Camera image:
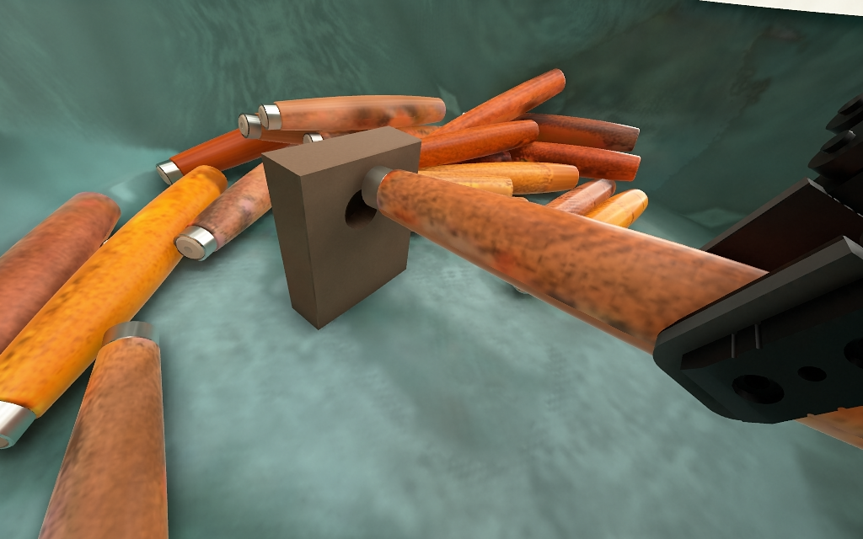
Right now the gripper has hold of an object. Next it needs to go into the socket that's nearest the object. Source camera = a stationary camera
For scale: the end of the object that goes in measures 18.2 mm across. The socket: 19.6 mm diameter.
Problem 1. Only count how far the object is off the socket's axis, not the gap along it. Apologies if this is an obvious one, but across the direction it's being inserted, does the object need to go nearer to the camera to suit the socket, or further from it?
further

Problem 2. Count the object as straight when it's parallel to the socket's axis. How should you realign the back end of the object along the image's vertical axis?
Tilt it down

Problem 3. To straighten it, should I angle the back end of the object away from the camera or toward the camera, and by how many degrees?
Away from the camera, 4 degrees

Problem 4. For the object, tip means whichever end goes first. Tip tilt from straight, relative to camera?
4° away from the camera.

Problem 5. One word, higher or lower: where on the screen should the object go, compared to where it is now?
lower

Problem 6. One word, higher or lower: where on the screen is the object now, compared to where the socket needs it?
higher

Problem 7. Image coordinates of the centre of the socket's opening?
x=362, y=209

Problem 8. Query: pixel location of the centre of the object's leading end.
x=374, y=185

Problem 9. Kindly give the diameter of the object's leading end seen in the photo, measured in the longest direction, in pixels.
41 px

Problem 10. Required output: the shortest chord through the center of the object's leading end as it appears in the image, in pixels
28 px

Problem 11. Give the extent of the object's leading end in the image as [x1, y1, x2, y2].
[358, 165, 388, 205]

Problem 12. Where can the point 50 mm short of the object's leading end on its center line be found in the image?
x=475, y=225

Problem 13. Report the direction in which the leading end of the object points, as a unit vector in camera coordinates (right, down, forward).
[-0.79, -0.40, 0.46]

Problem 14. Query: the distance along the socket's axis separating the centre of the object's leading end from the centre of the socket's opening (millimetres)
1.8 mm

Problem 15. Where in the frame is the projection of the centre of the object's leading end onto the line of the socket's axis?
x=365, y=210

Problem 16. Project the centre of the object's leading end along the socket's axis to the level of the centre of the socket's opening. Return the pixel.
x=371, y=184

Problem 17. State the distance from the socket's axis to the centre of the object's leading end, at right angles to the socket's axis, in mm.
11.6 mm
